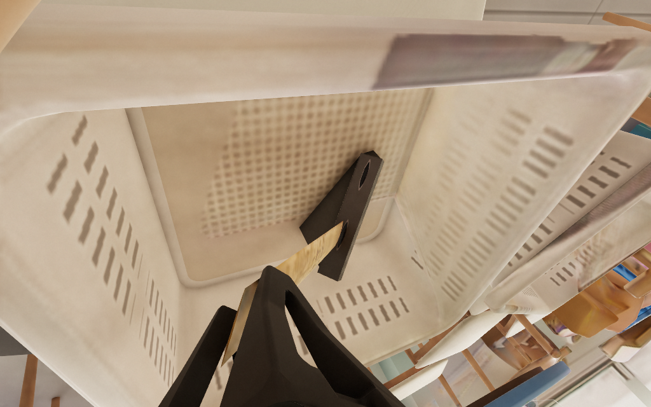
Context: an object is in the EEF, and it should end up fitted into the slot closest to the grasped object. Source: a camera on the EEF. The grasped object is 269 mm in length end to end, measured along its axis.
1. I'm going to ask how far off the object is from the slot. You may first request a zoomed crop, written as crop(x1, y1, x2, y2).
crop(270, 170, 370, 270)
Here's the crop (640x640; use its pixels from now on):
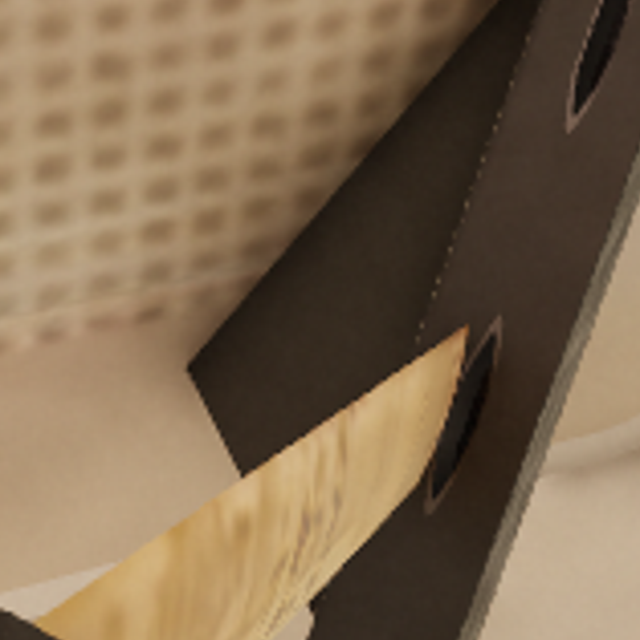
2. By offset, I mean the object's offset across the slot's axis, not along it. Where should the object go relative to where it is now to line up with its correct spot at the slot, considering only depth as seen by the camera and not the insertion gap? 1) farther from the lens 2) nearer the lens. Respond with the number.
2
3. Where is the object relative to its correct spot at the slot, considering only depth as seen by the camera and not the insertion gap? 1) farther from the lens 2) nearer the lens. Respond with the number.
1
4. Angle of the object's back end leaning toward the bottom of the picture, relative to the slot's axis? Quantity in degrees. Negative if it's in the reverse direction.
9
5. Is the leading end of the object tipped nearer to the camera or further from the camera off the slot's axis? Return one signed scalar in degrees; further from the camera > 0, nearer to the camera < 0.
8
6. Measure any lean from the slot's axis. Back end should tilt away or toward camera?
away
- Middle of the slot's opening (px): [464, 416]
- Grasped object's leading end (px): [440, 407]
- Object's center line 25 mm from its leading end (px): [419, 426]
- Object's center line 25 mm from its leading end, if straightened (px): [401, 402]
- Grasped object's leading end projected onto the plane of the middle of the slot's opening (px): [447, 408]
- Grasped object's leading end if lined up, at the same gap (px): [457, 415]
